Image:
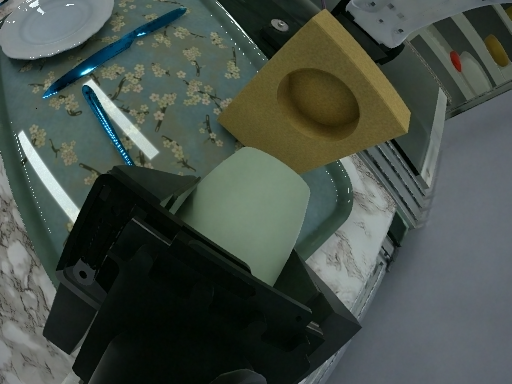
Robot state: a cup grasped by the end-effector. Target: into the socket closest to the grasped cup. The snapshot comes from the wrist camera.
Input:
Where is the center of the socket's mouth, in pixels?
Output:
[316, 107]
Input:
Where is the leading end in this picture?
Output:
[275, 171]
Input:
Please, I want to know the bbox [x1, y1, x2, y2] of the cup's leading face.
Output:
[241, 145, 311, 194]
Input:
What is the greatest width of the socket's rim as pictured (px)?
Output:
89
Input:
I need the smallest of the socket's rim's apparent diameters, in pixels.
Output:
66
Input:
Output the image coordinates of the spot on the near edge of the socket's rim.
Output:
[336, 76]
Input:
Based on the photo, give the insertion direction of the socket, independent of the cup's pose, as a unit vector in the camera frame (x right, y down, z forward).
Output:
[0.50, -0.74, 0.45]
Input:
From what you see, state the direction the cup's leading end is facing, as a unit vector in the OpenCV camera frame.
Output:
[0.55, -0.82, 0.14]
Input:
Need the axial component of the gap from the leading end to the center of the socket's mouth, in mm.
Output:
57.5
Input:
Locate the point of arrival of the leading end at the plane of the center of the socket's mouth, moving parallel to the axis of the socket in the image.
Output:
[311, 116]
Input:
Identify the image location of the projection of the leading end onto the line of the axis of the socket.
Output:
[280, 163]
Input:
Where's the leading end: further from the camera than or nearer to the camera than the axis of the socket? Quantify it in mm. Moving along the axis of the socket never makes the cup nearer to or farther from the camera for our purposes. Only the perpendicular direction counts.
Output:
9.8 mm further
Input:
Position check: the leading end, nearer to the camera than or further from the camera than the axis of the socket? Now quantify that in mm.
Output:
9.8 mm further
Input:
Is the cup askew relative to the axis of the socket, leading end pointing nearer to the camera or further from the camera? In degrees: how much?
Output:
19° nearer
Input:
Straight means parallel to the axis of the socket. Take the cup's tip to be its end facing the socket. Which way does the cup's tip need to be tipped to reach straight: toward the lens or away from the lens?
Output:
Away from the lens, by 19°.
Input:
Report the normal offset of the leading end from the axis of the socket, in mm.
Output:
9.8
